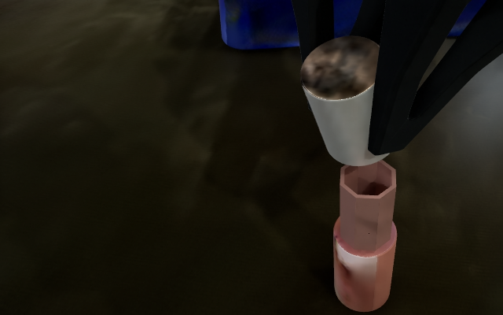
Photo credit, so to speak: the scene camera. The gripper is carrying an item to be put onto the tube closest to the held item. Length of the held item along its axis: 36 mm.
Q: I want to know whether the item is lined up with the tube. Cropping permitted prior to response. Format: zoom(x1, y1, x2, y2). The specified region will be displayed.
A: zoom(170, 30, 440, 300)
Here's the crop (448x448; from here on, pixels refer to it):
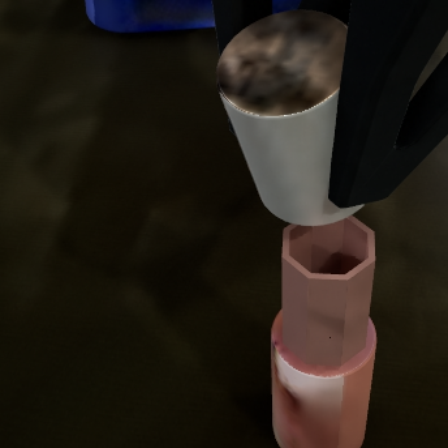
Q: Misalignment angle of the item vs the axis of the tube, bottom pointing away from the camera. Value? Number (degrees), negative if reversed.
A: 10
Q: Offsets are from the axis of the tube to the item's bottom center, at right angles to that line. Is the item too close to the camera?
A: No.
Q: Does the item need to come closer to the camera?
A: Yes.
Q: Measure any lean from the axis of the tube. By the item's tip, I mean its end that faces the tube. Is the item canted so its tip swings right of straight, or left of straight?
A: Right
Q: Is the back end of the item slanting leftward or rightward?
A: It slants leftward.
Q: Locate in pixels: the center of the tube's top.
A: [328, 244]
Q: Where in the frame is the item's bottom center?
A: [318, 175]
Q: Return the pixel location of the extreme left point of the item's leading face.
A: [257, 180]
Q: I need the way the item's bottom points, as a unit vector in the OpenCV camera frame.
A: [0.33, 0.55, 0.77]
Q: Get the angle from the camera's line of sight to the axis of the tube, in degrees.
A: 41°
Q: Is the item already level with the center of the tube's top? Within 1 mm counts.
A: no
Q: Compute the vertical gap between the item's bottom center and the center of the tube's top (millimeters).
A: 12.8 mm
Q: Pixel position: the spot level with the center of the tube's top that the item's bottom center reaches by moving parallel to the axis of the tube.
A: [316, 217]
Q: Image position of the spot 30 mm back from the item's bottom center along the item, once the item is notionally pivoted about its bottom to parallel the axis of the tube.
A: [322, 60]
